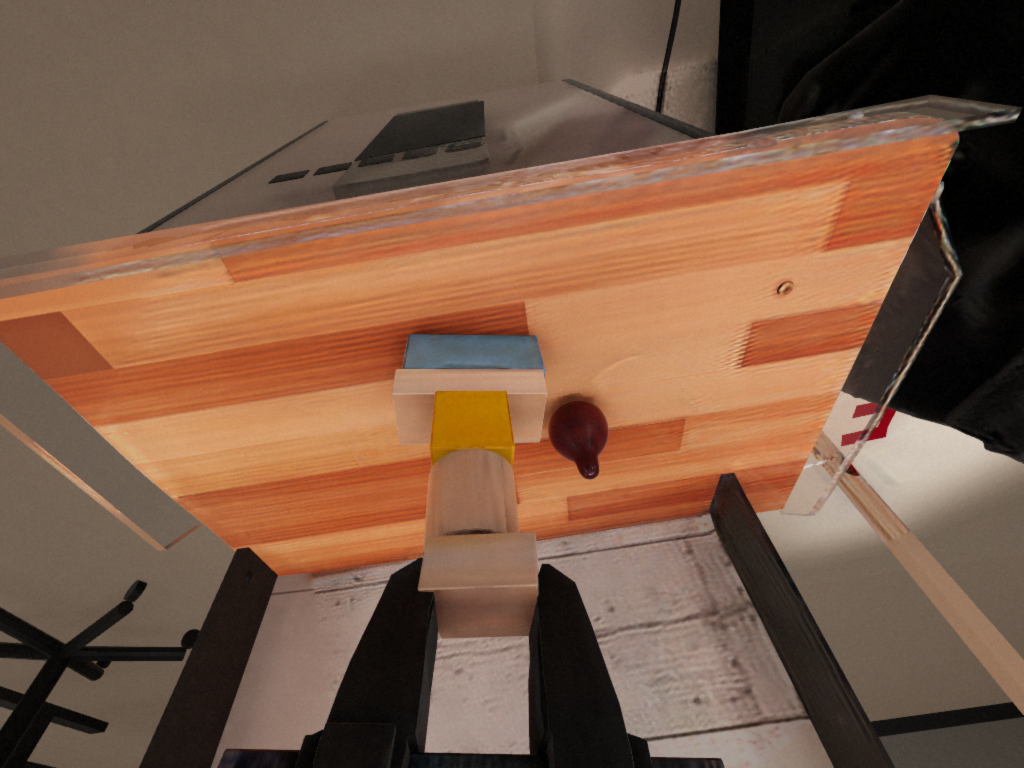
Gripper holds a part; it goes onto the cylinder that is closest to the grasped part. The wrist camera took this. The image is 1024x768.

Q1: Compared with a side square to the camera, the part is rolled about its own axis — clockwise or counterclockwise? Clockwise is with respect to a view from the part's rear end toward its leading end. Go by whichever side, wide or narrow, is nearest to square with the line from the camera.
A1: Counterclockwise
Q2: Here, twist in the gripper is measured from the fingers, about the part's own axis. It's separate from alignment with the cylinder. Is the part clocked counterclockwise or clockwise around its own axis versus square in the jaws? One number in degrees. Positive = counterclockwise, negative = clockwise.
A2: 9
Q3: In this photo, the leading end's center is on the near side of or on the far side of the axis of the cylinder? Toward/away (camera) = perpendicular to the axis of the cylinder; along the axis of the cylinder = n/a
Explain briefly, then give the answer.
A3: Leading end at (487, 561), cylinder at (472, 557)
Gap along the axis ≈ 2.4 mm
Pushed straight on, it lands at (487, 553)
Its miss has a component of 2.8 px to the near side
Scale that way ≈ 1.76 px/mm
Offset = 2.8 / 1.76 = 1.6 mm
Final answer: Near side
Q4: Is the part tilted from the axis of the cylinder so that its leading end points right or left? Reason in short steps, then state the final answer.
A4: Leading end at (487, 561)
10 mm back along its center line: (485, 596)
If it were straight, that would be at (488, 596)
The difference has a component of 3.2 px left
At about 3.7 px/mm, that's 3.2 / 3.7 = 0.9 mm
Its rear end leans asin(0.9 / 10) = 5° that way, so its leading end points right
Final answer: Right
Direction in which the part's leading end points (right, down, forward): [0.00, -0.63, 0.78]
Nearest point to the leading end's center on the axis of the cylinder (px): (473, 565)
